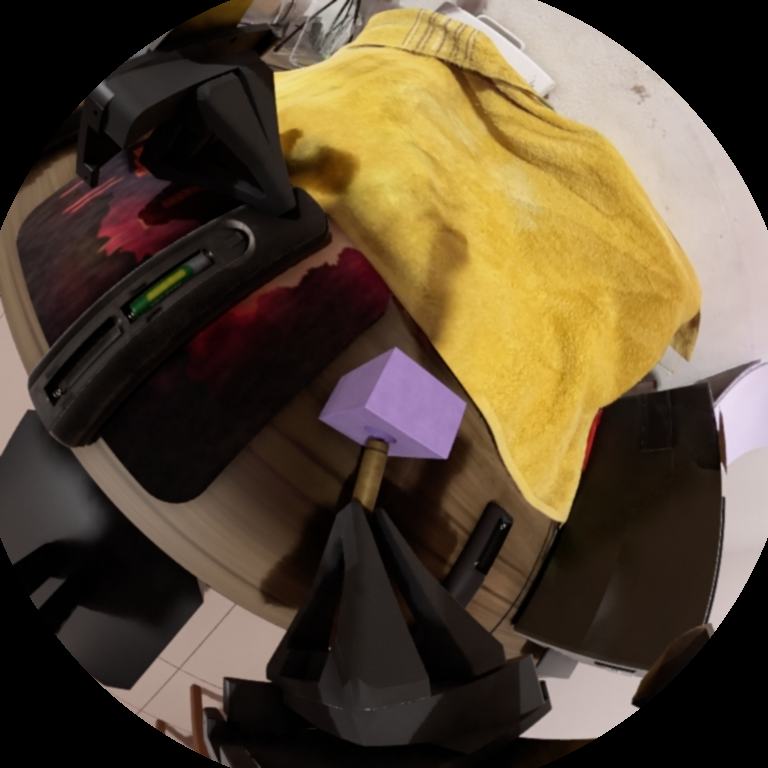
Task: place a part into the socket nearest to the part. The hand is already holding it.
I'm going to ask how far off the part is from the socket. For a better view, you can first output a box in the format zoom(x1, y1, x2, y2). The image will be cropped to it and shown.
zoom(290, 390, 420, 520)
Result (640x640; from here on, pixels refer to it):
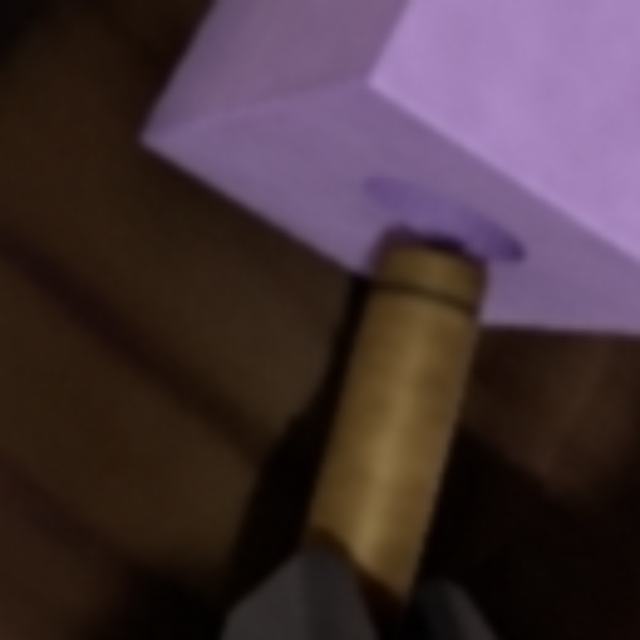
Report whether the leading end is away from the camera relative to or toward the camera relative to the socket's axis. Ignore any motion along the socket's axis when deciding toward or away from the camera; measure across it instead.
away
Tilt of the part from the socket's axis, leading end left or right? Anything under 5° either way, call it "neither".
left
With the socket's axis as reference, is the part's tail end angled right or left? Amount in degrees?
right, 10.3°
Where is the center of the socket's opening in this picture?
(443, 220)
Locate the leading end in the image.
(439, 248)
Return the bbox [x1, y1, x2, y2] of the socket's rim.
[363, 176, 525, 261]
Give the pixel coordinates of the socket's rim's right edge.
(524, 258)
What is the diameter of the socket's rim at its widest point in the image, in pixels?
177 px
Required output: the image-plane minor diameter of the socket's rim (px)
44 px
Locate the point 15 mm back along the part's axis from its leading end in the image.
(398, 406)
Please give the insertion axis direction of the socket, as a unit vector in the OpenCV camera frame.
[0.41, -0.82, 0.41]
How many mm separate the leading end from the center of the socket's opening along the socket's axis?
1.3 mm
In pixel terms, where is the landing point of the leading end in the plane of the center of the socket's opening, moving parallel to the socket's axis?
(445, 236)
